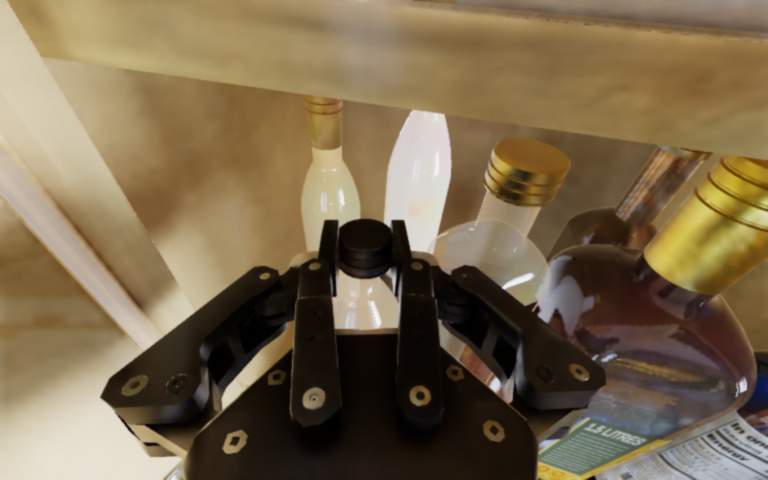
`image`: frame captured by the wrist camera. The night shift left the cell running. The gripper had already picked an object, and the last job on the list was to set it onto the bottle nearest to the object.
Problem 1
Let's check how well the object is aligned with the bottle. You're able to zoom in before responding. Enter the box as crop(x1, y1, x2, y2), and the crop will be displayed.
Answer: crop(330, 190, 450, 310)
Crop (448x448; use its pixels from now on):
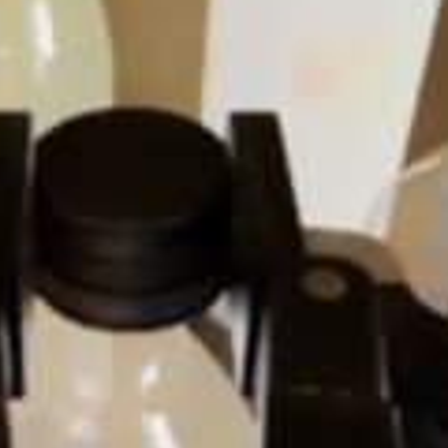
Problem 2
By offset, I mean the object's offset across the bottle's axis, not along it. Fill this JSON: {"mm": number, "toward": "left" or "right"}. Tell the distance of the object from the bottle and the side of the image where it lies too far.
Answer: {"mm": 3.5, "toward": "right"}
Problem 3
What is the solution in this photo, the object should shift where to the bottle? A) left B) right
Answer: A
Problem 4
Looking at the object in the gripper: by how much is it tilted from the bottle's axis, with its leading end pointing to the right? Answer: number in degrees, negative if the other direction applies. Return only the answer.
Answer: 1
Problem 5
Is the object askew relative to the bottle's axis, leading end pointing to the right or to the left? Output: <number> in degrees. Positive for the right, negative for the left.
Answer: 1
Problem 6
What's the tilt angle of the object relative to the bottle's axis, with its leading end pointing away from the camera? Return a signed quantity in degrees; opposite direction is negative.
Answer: -7
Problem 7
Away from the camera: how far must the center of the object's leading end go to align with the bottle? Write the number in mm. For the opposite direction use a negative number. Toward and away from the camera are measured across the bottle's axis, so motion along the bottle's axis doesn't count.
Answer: 1.8
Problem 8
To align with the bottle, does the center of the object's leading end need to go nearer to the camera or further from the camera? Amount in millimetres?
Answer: Further, 1.8 mm
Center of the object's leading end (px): (130, 265)
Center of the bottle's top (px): (106, 273)
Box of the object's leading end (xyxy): [29, 205, 231, 334]
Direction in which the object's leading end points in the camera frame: [-0.04, 0.81, 0.58]
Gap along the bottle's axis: 3.6 mm
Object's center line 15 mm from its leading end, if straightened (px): (132, 190)
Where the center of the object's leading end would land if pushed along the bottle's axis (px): (129, 282)
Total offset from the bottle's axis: 3.9 mm
